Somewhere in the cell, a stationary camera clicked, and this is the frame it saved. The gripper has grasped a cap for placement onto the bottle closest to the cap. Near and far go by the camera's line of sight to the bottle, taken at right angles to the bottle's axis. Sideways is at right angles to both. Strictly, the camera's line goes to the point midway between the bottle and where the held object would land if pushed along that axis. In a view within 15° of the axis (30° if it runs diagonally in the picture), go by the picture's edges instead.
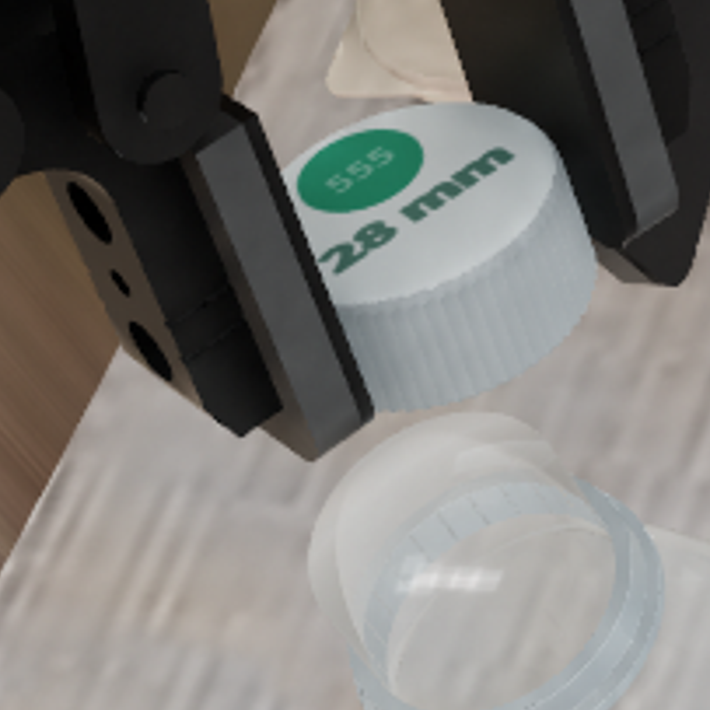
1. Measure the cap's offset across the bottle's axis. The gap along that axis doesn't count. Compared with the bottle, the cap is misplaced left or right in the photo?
Right
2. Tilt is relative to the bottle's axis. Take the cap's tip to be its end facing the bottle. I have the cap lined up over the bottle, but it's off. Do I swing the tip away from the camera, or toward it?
Away from the camera.
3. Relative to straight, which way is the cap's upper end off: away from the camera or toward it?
Its upper end is off away from the camera.
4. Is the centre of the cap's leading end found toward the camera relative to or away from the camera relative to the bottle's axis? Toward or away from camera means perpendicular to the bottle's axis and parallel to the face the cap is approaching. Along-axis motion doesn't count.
away
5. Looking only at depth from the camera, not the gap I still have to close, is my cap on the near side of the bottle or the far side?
It's on the far side.
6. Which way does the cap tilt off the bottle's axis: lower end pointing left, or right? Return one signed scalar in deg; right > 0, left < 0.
-12
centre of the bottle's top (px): (434, 525)
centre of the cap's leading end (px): (439, 304)
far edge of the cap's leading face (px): (378, 228)
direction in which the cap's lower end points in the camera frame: [0.24, 0.73, 0.64]
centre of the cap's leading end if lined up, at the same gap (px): (409, 491)
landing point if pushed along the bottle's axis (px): (464, 340)
